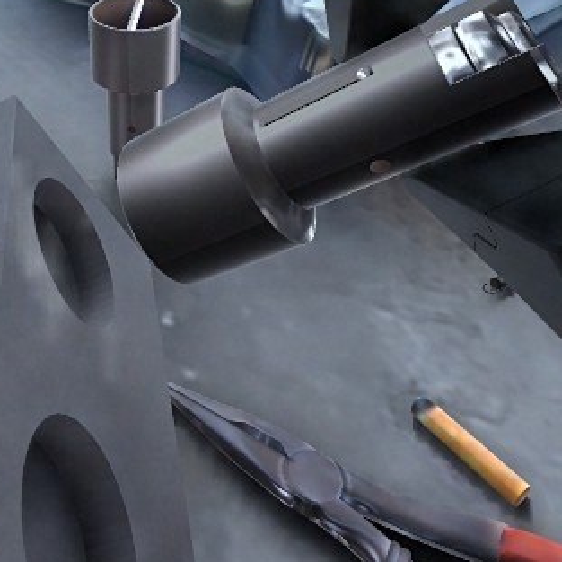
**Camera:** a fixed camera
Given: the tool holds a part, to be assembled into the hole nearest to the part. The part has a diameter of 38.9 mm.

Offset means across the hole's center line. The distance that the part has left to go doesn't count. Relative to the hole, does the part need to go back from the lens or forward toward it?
Forward toward the lens, 4.1 mm.
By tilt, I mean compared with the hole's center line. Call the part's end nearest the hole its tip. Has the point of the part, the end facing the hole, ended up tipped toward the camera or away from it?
Away from it
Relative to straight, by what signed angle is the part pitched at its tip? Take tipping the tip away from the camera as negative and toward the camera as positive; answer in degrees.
-16°
